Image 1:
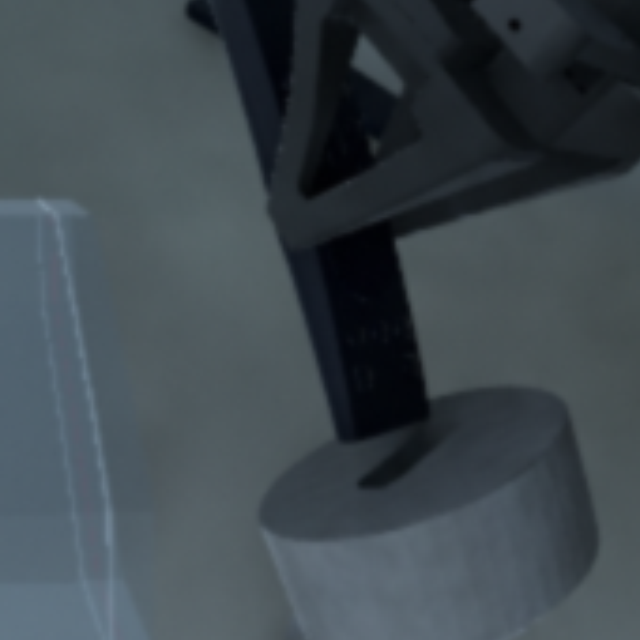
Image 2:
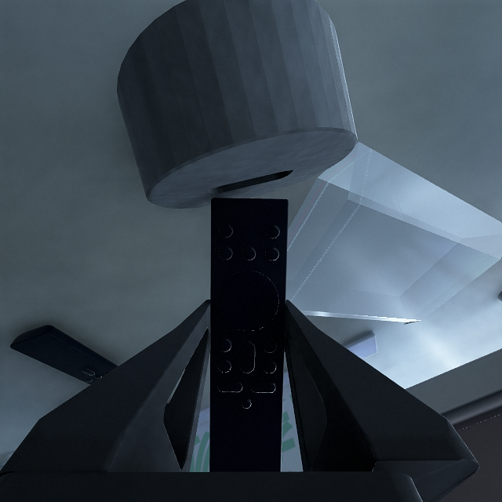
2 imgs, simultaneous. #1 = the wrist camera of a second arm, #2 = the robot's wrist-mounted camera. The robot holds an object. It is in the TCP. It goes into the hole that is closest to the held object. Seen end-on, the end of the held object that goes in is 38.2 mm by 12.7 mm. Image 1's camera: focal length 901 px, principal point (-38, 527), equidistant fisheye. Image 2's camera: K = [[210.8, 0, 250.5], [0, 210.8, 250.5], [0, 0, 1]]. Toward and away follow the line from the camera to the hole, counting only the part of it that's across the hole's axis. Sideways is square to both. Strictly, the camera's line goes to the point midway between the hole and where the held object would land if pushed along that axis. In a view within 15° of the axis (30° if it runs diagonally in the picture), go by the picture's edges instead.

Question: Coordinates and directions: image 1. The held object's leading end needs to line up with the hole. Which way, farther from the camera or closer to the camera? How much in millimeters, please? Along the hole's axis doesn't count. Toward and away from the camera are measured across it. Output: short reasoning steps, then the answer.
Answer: Image 1: leading end at (384, 431), hole at (409, 454)
Image 2: leading end at (249, 199), hole at (250, 182)
Let g be the gap along the axis, d the offset away from image 1's camera, and s the offset to the right in image 1
s ≈ -4.6 mm
In image 1 it looks 8.1 mm out along the axis: 0.95 g + 0.32 d = 8.1
In image 2 it looks -2.6 mm across the axis (right is positive): -0.82 d - 0.57 s = -2.6
Solving: g = 6.4 mm, d = 6.4 mm
Answer: 6.4 mm closer
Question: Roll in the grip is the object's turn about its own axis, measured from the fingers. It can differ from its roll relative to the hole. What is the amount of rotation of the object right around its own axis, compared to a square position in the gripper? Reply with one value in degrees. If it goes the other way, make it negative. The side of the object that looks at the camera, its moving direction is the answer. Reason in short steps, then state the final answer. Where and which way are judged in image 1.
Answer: Across its leading end, its midline runs from (371, 433) to (397, 430)
Square in the fingers, that would run from (371, 433) to (397, 430)
So it's rolled about 0°
Answer: 0
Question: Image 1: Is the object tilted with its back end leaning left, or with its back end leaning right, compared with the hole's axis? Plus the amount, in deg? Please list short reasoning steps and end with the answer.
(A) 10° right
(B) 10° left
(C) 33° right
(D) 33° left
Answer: Leading end at (384, 431)
50 mm back along its center line: (345, 252)
If it were straight, that would be at (315, 261)
The difference has a component of 30.8 px right
At about 3.6 px/mm, that's 30.8 / 3.6 = 8.6 mm
Its back end leans asin(8.6 / 50) = 10° that way, so its leading end points left
Answer: A
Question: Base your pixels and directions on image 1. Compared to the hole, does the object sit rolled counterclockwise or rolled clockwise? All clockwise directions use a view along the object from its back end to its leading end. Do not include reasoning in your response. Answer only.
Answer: counterclockwise
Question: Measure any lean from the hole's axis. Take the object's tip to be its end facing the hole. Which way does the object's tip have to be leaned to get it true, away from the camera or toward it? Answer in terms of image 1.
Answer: Away
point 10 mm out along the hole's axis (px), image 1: (397, 420)
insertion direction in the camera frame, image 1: [0.45, 0.87, 0.20]
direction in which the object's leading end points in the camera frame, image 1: [0.22, 0.97, 0.10]
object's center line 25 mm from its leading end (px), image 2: (249, 248)
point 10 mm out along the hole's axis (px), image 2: (256, 203)
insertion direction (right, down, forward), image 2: [-0.25, -0.97, -0.09]
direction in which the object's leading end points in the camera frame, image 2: [0.02, -1.00, -0.08]
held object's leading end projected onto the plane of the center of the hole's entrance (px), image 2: (246, 187)
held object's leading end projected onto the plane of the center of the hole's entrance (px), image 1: (391, 452)
